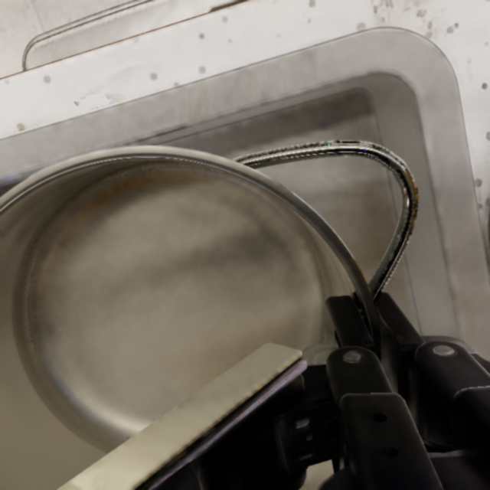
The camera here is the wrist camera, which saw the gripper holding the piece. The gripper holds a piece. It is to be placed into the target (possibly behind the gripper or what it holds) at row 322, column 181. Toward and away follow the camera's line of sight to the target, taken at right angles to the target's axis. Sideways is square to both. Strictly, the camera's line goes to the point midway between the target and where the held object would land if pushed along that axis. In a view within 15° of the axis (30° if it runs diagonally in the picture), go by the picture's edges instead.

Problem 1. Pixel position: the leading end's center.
(180, 309)

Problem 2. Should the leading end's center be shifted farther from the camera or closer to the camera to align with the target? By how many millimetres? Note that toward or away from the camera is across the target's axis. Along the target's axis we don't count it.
farther, 16.0 mm

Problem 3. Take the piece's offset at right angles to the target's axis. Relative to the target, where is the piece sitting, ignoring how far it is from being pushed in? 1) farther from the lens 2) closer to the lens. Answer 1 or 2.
2

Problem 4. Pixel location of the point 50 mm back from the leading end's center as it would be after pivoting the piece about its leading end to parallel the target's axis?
(145, 380)

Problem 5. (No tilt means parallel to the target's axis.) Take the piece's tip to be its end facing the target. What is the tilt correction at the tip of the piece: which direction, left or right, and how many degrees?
Right, 2°

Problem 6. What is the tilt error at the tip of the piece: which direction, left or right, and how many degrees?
Left, 2°

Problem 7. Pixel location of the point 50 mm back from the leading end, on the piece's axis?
(161, 362)

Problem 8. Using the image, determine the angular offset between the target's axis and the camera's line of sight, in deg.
30°

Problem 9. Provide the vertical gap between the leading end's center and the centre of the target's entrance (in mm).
19.4 mm

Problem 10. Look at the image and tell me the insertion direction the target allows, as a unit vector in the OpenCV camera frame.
[0.10, -0.32, 0.94]

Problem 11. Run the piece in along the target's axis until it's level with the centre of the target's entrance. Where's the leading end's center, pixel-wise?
(189, 289)

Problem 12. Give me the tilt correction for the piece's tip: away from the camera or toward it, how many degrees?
Toward the camera, 9°

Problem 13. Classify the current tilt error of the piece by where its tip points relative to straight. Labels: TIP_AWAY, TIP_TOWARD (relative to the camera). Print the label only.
TIP_AWAY

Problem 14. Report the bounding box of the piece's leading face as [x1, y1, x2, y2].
[46, 175, 313, 430]

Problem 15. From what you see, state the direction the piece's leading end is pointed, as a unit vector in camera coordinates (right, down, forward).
[0.00, -0.20, 0.98]
